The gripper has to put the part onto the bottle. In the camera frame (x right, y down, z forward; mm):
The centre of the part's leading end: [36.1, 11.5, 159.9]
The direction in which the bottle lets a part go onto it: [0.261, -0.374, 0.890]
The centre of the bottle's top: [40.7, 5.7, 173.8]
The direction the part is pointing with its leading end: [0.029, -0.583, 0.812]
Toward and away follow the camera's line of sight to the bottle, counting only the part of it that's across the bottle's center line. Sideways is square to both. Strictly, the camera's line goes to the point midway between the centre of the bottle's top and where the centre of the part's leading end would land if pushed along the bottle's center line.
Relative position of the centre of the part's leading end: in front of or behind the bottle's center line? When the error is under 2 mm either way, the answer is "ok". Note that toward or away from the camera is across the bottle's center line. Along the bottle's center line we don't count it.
ok
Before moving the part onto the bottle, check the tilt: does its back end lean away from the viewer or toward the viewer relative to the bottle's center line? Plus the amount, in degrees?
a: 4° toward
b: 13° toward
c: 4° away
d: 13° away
d
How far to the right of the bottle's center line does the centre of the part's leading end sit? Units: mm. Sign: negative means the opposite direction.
-0.5
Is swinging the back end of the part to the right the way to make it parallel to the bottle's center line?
No
